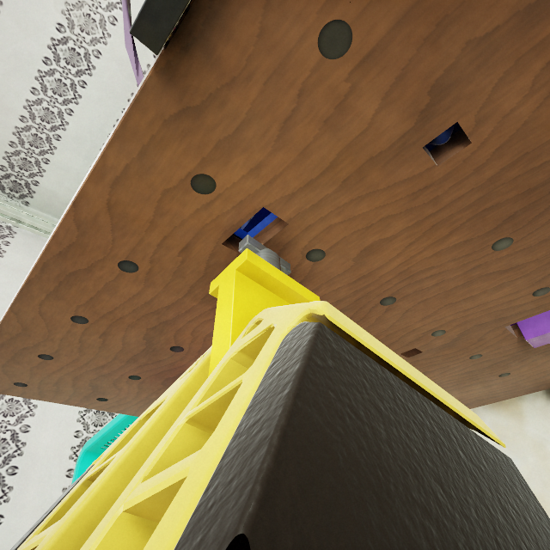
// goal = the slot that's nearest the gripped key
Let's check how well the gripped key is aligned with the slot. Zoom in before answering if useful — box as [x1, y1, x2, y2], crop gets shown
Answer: [190, 150, 360, 320]
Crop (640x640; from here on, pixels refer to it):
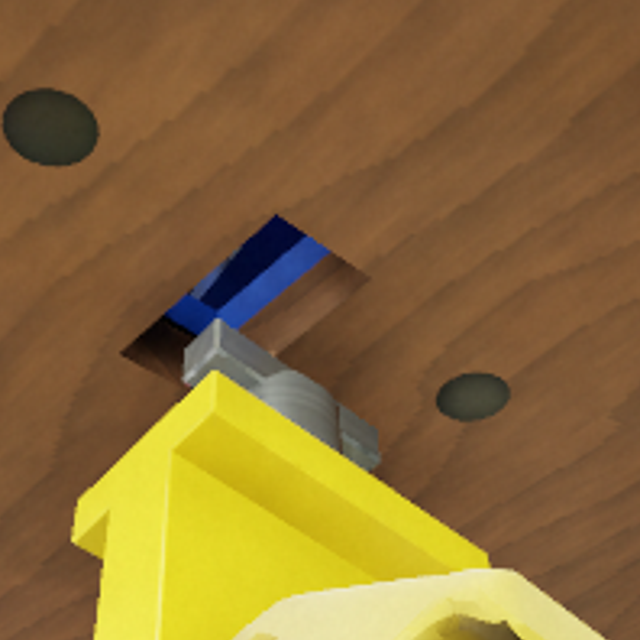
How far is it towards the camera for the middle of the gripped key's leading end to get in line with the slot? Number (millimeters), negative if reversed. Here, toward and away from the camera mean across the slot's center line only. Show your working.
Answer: Leading end at [283, 390], slot at [241, 316]
Gap along the axis ≈ 3.8 mm
Pushed straight in, it lands at [282, 352]
Its miss has a component of 37.5 px away from the camera
Scale that way ≈ 9.3 px/mm
Offset = 37.5 / 9.3 = 4.0 mm
So: 4.0
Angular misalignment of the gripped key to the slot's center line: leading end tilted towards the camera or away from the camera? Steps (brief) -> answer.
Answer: Leading end at [283, 390]
10 mm back along its center line: [286, 479]
If it were straight, that would be at [288, 498]
The difference has a component of 17.1 px towards the camera
At about 8.72 px/mm, that's 17.1 / 8.72 = 2.0 mm
Its back end leans asin(2.0 / 10) = 12° that way, so its leading end points away from the camera
So: away
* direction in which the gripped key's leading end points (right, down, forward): [-0.04, -0.66, 0.75]
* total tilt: 11 degrees
